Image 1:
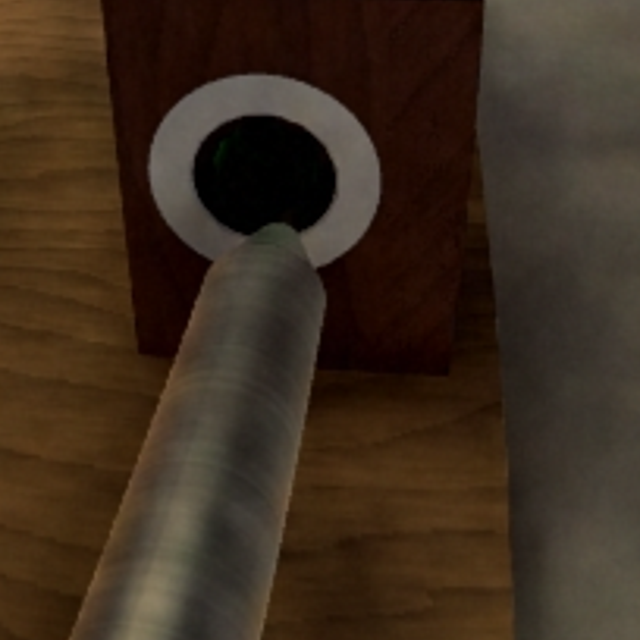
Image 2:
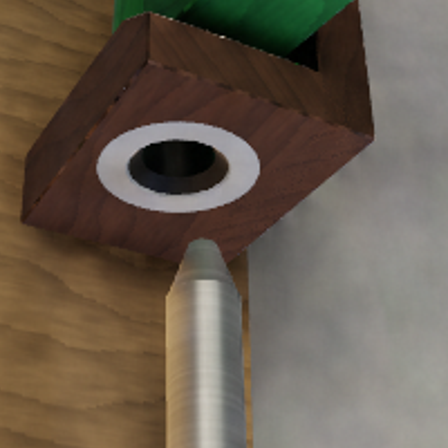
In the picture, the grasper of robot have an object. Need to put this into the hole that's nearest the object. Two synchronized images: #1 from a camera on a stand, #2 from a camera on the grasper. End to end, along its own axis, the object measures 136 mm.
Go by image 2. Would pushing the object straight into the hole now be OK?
Not yet. Tilt the object's back end 4° away from the viewer, pivoting on its leading end. Move the object 3.0 mm to the left. Then guide it straight in.
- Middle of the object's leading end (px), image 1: (278, 241)
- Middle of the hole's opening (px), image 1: (263, 179)
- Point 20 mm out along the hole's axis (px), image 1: (229, 321)
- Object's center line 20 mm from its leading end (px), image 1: (234, 405)
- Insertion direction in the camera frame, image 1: [0.20, -0.48, 0.85]
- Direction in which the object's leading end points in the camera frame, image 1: [0.23, -0.42, 0.88]
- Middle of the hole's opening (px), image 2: (178, 168)
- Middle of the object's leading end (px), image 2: (202, 245)
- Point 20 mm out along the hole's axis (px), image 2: (178, 306)
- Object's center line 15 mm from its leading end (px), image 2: (204, 352)
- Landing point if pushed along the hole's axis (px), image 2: (201, 168)
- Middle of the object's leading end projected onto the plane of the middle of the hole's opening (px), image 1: (292, 166)
